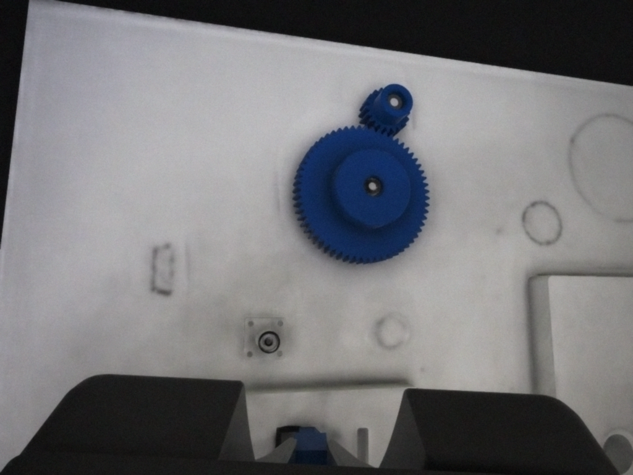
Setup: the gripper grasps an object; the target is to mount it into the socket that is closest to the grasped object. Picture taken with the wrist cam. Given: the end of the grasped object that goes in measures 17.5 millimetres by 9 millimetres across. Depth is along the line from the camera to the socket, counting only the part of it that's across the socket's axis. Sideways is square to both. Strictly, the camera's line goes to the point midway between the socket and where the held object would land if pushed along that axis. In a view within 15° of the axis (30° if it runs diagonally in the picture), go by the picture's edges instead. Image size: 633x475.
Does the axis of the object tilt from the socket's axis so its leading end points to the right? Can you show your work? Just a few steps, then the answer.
Leading end at (311, 449)
10 mm back along its center line: (310, 461)
If it were straight, that would be at (316, 459)
The difference has a component of 6.4 px to the left
At about 2.83 px/mm, that's 6.4 / 2.83 = 2.3 mm
Its rear end leans asin(2.3 / 10) = 13° that way, so its leading end points to the right
Answer: yes
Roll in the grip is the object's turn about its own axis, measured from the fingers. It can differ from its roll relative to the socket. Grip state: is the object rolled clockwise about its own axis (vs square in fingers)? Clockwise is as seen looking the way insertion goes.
no
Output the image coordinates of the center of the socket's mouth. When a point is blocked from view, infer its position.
(293, 456)
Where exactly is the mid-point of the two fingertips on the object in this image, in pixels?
(309, 449)
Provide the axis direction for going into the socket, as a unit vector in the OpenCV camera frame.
[-0.23, 0.14, 0.96]
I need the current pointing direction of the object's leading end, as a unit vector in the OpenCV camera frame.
[0.00, 0.07, 1.00]
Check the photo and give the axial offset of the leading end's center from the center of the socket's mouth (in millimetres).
2.5
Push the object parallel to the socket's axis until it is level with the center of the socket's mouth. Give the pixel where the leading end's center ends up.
(309, 447)
